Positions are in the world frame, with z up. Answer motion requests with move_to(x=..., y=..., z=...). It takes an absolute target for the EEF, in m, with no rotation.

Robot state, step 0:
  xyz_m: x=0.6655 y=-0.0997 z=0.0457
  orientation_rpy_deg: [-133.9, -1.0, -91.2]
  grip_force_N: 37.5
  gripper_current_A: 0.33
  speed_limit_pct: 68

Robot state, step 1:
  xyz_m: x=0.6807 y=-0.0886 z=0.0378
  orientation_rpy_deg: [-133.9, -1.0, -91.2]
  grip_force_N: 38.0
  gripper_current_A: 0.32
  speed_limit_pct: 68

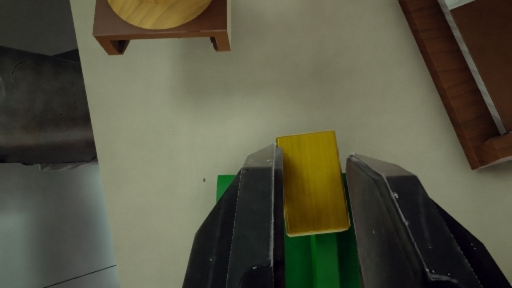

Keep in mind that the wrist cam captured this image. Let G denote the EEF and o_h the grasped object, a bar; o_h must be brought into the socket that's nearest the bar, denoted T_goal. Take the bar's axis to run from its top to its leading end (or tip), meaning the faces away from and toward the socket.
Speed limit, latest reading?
68%
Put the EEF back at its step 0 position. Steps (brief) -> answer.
Now at x=0.6807 y=-0.0886 z=0.0378
Move by x=-0.0152 y=-0.0111 z=0.0079
x: 0.6807 - 0.0152 = 0.6655
y: -0.0886 - 0.0111 = -0.0997
z: 0.0378 + 0.0079 = 0.0457
=> move_to(x=0.6655, y=-0.0997, z=0.0457)
